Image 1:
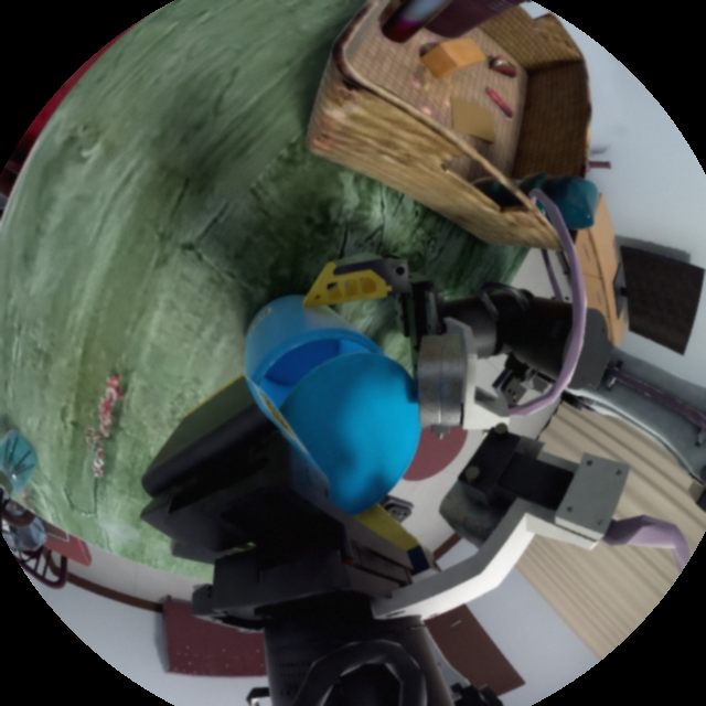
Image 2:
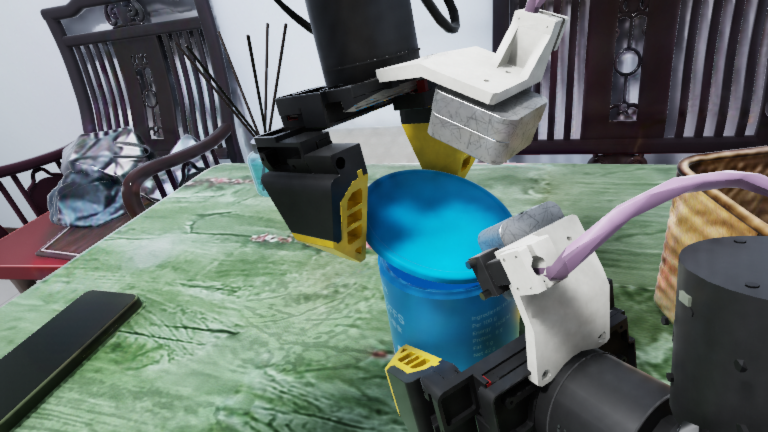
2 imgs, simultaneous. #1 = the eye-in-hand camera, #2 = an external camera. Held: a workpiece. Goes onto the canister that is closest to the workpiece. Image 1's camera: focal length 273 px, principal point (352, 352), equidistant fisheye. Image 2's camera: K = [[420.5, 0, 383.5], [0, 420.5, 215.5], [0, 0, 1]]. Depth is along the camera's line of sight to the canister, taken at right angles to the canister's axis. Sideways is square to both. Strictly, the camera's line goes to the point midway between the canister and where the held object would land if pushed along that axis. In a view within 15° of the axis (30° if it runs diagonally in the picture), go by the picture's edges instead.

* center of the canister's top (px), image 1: (325, 405)
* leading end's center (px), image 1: (354, 442)
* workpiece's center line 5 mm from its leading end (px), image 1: (360, 445)
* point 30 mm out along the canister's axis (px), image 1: (341, 436)
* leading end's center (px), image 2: (437, 221)
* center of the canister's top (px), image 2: (447, 247)
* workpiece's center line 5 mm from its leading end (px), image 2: (439, 215)
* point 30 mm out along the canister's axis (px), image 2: (444, 209)
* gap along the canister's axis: 0.028 m
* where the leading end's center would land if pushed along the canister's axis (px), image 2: (440, 257)
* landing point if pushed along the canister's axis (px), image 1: (339, 415)
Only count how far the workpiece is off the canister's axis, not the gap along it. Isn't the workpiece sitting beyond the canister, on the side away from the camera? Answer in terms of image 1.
Yes
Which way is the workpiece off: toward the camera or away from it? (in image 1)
Away from the camera, 11 mm.
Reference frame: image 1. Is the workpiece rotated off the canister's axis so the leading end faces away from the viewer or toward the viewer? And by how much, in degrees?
6° away
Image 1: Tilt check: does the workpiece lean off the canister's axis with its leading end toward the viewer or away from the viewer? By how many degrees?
6° away
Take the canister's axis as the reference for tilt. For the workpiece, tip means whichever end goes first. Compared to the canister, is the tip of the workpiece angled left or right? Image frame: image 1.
Left.
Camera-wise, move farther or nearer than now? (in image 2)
Farther
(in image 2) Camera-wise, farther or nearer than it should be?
Nearer
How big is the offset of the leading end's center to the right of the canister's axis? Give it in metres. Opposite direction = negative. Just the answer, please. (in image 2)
-0.005
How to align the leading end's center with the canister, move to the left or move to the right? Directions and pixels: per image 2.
right
